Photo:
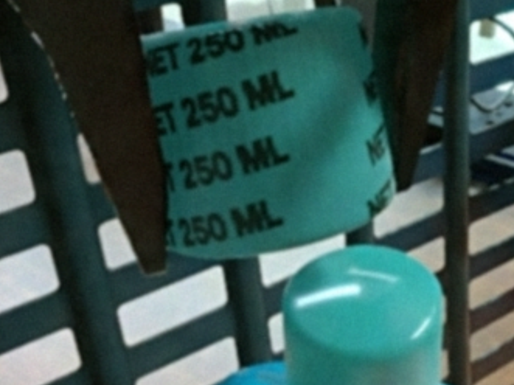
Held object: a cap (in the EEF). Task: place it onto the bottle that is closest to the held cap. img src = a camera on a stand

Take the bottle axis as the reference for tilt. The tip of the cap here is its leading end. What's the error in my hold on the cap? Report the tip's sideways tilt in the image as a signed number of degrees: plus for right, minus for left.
7°
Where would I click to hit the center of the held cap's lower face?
(281, 217)
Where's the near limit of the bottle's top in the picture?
(369, 353)
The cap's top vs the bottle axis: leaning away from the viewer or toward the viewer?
Away
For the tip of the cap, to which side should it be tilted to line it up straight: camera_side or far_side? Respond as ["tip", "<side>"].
["tip", "far_side"]
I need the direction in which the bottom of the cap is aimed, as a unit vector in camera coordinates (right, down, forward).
[0.14, 0.98, 0.17]
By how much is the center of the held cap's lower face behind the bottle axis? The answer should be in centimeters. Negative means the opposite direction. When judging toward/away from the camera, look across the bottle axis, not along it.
0.21
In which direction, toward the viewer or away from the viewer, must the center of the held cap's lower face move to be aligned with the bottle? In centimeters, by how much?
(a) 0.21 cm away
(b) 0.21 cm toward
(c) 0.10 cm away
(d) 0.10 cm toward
b
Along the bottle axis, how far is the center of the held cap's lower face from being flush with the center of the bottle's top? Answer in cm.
1.31 cm
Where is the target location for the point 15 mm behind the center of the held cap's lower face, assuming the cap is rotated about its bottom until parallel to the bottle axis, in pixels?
(274, 126)
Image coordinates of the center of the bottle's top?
(362, 292)
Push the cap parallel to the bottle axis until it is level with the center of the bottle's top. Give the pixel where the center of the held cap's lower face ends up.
(287, 288)
